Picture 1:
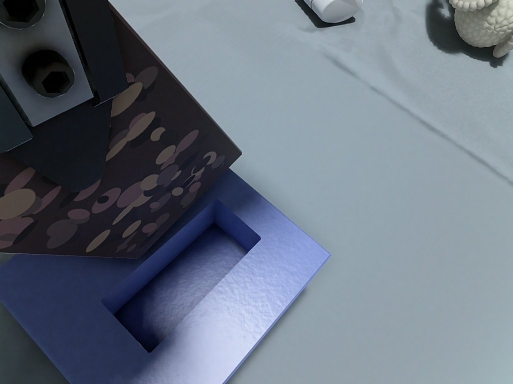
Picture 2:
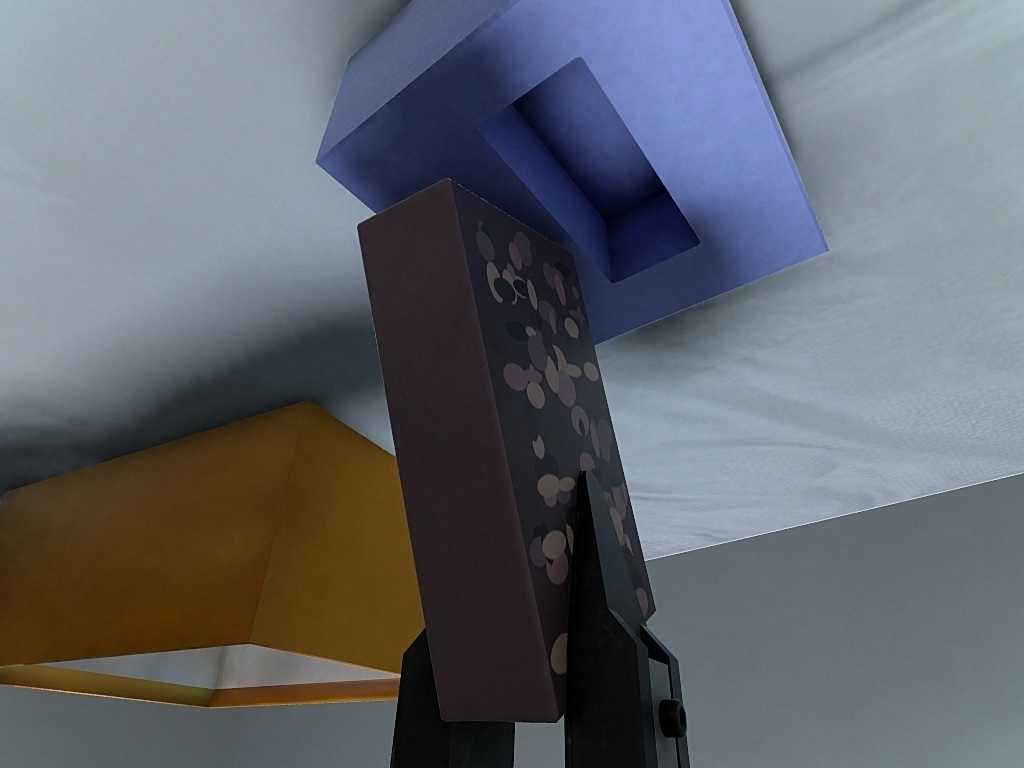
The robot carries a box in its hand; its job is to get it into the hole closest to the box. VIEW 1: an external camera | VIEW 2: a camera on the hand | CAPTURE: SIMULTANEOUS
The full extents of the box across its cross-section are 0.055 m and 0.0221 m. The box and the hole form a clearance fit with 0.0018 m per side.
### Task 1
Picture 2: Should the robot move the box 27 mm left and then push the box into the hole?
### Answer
Not yet. That move goes the wrong way. Tilt the box's back end 12° left and 25° toward the camera, pivoting on its leading end. Roll it 5° counterclockwise, as seen from its back end. Shift the box 27 mm right. Then push it straight in.
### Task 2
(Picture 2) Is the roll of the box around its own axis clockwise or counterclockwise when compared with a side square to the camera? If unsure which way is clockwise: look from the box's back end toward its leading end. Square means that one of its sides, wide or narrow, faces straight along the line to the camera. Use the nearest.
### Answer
counterclockwise
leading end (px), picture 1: (172, 186)
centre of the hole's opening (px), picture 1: (186, 267)
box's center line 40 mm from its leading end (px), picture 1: (109, 156)
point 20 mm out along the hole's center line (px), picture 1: (185, 249)
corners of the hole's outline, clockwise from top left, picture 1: (99, 301), (216, 198), (262, 238), (149, 354)
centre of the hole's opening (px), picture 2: (599, 191)
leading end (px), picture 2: (479, 239)
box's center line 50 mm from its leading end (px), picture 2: (525, 463)
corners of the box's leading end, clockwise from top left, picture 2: (353, 223), (447, 174), (573, 252), (500, 281)
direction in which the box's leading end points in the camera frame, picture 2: [-0.20, -0.97, 0.16]
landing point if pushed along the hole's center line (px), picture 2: (482, 195)
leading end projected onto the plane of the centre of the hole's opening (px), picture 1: (174, 204)
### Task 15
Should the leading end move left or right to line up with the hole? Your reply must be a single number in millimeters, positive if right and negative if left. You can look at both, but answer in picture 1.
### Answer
+2
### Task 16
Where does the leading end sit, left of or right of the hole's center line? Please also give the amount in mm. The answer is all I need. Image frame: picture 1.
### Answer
left, 2 mm
